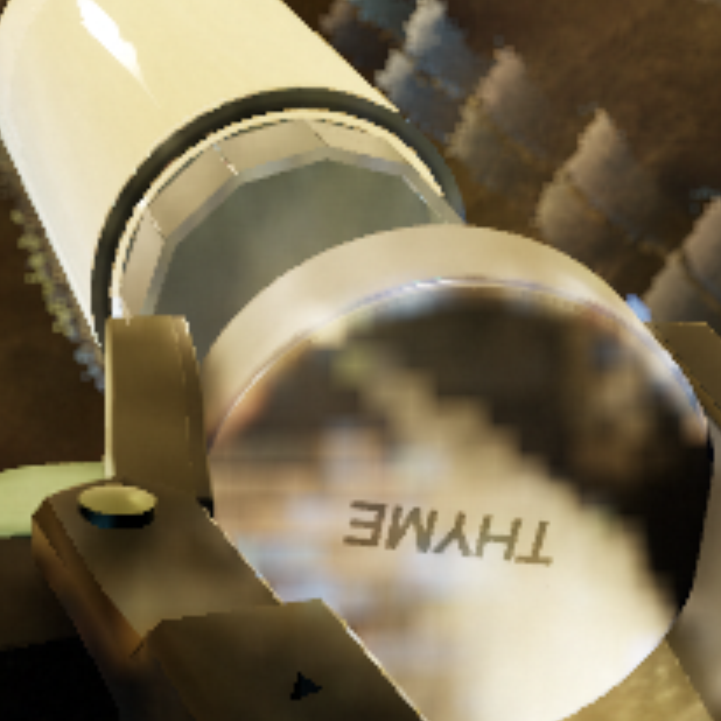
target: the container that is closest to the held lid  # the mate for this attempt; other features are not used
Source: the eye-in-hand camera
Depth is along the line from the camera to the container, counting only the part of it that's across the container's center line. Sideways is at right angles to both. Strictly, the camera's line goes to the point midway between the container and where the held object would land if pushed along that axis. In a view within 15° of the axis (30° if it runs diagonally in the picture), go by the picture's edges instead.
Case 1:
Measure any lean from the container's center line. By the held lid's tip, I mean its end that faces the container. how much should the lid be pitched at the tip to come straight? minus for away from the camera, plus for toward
+8.8°
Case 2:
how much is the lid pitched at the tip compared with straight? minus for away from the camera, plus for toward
-8.8°
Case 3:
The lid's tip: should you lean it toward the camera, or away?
toward
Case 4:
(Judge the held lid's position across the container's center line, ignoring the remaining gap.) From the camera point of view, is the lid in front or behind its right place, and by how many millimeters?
In front, 4 mm
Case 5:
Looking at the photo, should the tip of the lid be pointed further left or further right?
It should be pointed further left.
